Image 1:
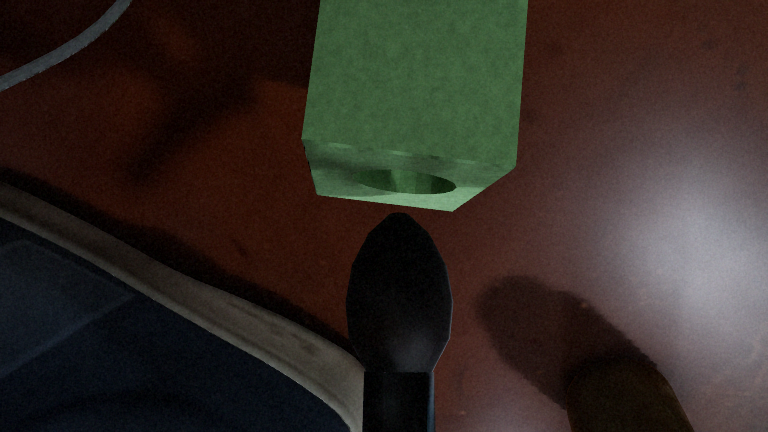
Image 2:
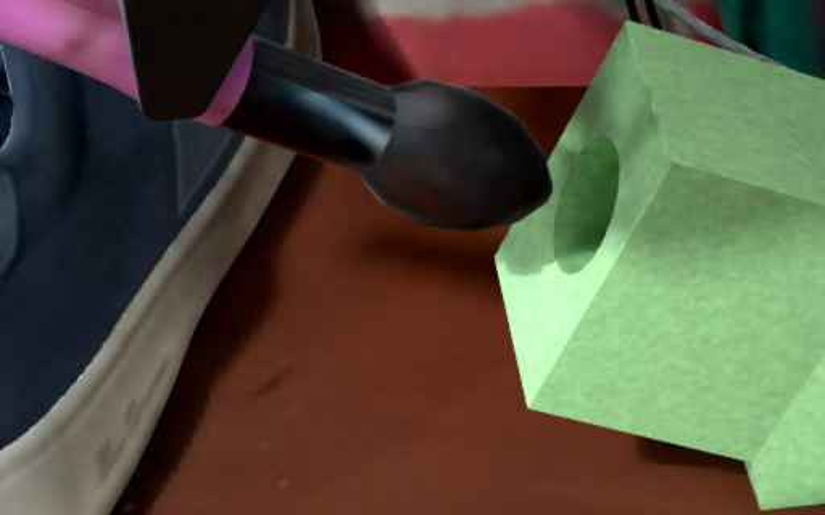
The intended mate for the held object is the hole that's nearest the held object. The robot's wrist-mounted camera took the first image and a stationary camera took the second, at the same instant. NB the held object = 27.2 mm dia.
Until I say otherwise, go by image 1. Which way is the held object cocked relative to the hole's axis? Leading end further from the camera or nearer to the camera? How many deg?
8° further
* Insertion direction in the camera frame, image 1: [0.11, -0.98, 0.15]
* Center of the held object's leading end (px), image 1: (398, 215)
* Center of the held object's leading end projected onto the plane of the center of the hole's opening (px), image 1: (402, 182)
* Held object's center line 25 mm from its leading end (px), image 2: (436, 152)
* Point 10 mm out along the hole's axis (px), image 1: (400, 219)

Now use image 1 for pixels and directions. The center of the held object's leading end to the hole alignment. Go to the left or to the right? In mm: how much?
0 mm
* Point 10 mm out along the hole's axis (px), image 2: (539, 192)
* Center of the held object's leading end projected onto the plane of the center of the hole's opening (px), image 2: (585, 203)
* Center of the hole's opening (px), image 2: (585, 204)
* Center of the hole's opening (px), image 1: (403, 183)
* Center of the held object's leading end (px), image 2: (544, 192)
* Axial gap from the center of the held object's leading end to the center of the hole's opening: 9 mm
